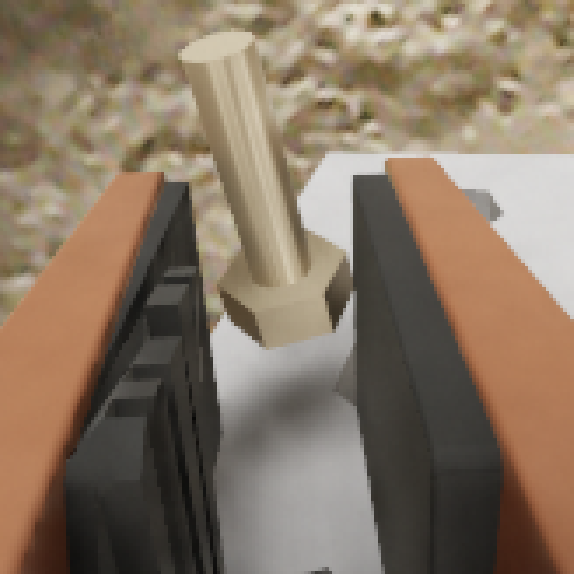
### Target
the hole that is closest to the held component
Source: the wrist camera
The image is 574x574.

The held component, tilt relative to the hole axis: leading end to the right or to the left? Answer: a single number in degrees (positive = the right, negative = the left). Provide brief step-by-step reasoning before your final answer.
Leading end at (292, 304)
20 mm back along its center line: (237, 116)
If it were straight, that would be at (236, 118)
The difference has a component of 1.4 px to the right
At about 12.49 px/mm, that's 1.4 / 12.49 = 0.1 mm
Its rear end leans asin(0.1 / 20) = 0° that way
Final answer: 0
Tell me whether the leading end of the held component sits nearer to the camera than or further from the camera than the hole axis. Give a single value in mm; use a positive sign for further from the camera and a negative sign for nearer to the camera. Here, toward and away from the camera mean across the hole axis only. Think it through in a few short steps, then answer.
Leading end at (292, 304), hole at (398, 373)
Gap along the axis ≈ 15.9 mm
Pushed straight in, it lands at (325, 413)
Its miss has a component of 21.4 px nearer to the camera
Scale that way ≈ 6.91 px/mm
Offset = 21.4 / 6.91 = 3.1 mm
Final answer: -3.1
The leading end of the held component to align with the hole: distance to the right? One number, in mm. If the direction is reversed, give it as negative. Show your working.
Leading end at (292, 304), hole at (398, 373)
Gap along the axis ≈ 15.9 mm
Pushed straight in, it lands at (325, 413)
Its miss has a component of 80.6 px to the left
Scale that way ≈ 9.16 px/mm
Offset = 80.6 / 9.16 = 8.8 mm
Final answer: 8.8
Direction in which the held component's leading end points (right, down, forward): [0.21, 0.80, 0.56]
